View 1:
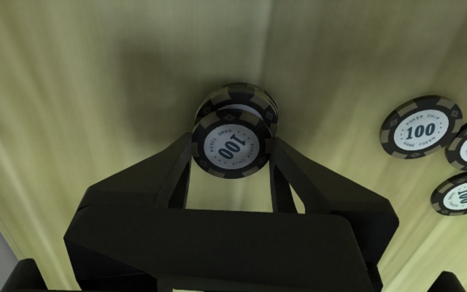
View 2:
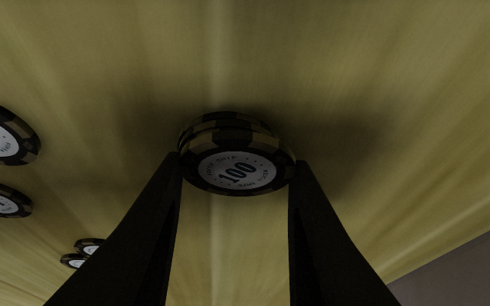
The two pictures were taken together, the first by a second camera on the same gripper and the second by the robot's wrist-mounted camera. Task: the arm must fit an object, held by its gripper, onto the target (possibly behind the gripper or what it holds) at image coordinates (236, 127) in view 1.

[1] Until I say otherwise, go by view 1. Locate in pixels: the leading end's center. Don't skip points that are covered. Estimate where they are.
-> [231, 144]
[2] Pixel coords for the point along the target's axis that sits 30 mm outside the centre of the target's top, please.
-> [237, 171]
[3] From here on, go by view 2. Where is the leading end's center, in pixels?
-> [237, 164]
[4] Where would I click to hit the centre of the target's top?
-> [232, 170]
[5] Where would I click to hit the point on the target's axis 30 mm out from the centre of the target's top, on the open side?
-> [226, 248]
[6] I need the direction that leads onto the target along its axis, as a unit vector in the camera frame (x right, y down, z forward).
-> [0.03, -0.79, 0.62]
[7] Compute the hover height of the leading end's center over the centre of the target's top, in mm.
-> 3 mm
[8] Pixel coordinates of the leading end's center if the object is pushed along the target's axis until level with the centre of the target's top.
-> [238, 158]
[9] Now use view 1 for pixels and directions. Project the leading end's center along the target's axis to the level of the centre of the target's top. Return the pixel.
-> [231, 140]
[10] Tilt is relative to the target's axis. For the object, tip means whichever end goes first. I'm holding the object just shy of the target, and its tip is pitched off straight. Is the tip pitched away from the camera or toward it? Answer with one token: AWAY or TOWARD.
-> AWAY
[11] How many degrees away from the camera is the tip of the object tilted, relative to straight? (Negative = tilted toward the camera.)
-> 5°
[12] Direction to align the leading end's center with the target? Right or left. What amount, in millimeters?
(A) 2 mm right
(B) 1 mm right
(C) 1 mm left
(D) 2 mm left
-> A
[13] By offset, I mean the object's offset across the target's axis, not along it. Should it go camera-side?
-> Yes.
